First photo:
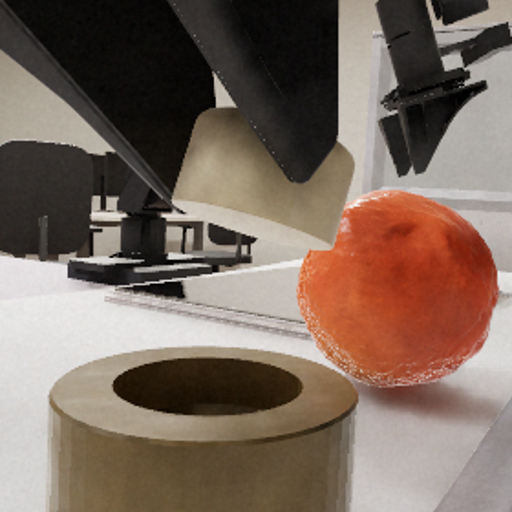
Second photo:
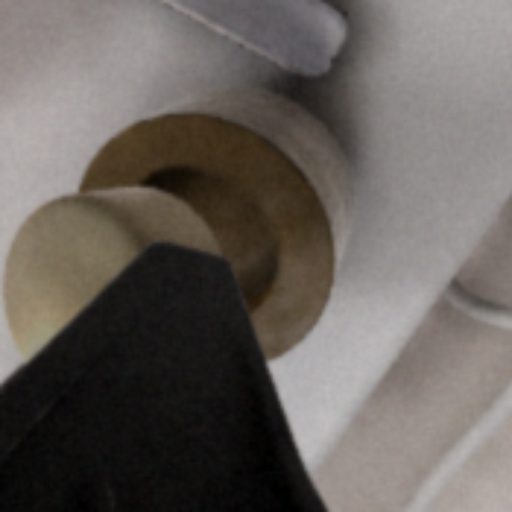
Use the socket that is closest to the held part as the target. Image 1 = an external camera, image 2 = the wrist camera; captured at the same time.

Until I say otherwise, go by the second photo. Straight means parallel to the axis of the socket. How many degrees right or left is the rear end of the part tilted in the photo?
11° left.

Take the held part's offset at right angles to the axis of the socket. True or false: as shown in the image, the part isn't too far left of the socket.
True

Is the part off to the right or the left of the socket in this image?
The right

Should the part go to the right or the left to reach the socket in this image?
The left

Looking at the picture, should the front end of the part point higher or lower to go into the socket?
higher

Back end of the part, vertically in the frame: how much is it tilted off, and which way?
12°, up

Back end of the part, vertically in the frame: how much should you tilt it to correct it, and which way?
12°, down

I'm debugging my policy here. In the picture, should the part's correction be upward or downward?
Downward

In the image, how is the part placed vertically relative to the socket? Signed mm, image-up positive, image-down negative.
+6.8 mm
